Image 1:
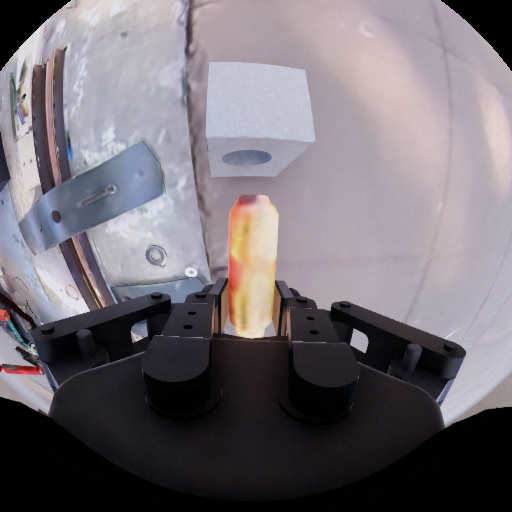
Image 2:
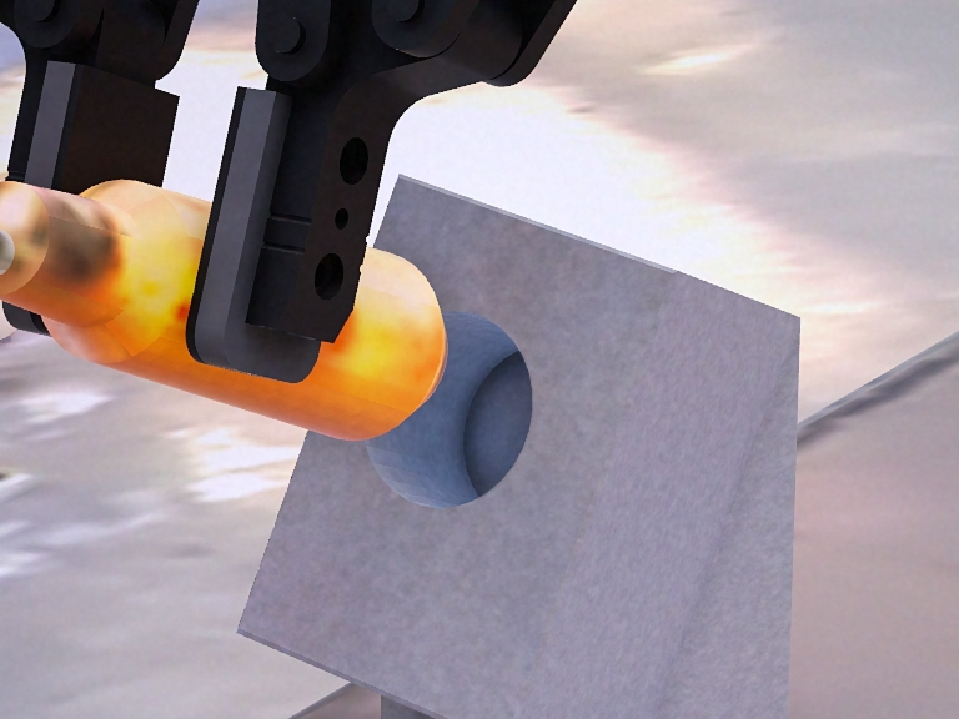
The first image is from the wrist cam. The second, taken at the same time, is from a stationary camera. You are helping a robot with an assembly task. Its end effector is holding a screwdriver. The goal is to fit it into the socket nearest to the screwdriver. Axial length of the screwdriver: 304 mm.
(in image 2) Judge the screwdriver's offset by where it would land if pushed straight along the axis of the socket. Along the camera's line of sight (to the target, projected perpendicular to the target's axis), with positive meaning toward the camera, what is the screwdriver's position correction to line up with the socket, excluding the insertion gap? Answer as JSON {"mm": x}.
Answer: {"mm": -3}
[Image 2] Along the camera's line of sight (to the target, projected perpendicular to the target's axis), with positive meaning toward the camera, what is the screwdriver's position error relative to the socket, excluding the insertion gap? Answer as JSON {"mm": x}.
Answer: {"mm": 3}
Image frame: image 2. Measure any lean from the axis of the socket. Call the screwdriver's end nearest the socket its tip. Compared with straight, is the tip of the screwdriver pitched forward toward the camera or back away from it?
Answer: The tip is pitched forward toward the camera.
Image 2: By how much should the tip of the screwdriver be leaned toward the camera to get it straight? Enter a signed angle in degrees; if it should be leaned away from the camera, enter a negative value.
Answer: -4.5°
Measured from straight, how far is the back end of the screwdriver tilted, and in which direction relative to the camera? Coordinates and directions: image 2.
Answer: 4.5°, away from the camera
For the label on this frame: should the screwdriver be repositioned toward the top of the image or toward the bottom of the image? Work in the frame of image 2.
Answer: Bottom
